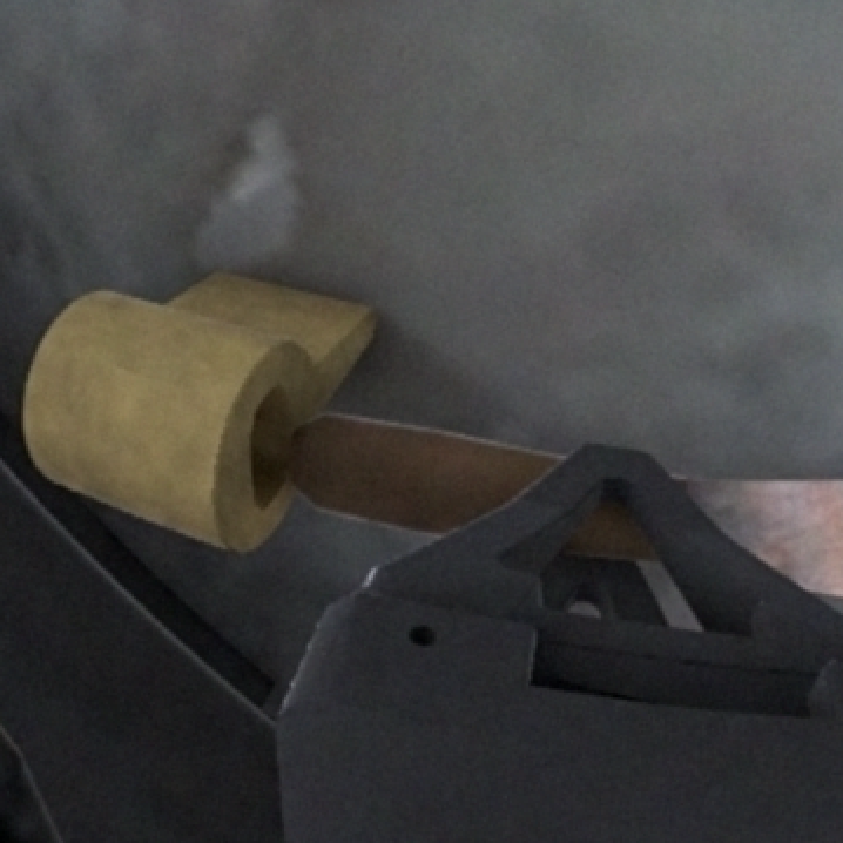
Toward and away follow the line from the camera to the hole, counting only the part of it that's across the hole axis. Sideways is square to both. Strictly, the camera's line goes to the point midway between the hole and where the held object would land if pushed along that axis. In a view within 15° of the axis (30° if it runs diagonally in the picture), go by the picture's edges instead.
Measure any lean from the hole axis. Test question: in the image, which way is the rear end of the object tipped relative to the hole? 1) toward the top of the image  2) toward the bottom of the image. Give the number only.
1
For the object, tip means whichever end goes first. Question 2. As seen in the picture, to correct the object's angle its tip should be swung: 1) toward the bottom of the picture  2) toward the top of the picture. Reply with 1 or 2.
2
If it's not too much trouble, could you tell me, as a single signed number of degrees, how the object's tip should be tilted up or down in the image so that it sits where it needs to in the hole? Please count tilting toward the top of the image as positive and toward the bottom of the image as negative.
+4°
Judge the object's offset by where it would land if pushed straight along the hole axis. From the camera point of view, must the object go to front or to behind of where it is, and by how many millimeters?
To front, 12 mm
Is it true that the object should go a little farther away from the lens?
No
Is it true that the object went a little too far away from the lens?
Yes
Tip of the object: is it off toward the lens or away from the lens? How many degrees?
Toward the lens, 4°
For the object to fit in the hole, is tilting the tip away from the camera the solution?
Yes
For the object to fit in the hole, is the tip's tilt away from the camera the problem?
No
